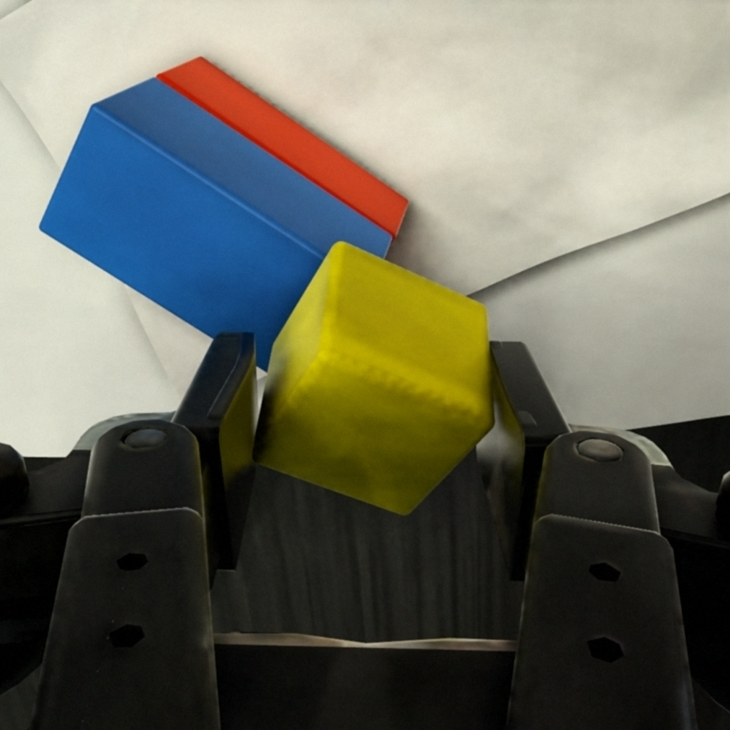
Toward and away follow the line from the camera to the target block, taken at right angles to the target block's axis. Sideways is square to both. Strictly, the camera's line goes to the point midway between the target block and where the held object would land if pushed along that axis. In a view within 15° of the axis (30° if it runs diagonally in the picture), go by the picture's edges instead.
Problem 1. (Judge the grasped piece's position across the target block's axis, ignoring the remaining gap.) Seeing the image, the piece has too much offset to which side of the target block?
The right

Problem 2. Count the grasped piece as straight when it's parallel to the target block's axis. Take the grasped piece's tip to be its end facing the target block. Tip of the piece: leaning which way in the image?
Left

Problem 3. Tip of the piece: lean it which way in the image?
Right

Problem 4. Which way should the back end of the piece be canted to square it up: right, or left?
It should be canted left.

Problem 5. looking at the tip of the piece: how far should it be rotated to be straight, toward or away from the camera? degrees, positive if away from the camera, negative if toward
+11.2°

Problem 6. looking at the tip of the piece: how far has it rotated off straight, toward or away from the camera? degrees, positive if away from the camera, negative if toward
-11.2°

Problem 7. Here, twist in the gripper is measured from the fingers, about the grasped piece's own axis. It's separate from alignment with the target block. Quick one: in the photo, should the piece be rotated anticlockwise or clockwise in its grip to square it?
It should be rotated anticlockwise in its grip.

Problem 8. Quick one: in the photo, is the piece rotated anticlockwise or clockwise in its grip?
It's rotated clockwise in its grip.

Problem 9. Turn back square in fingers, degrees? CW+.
-26.4°

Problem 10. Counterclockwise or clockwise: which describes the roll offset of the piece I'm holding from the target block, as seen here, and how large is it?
Counterclockwise, 3.5°.

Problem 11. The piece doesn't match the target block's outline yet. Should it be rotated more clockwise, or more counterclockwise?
It should be rotated more clockwise.

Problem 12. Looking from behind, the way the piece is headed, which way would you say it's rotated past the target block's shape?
Counterclockwise.
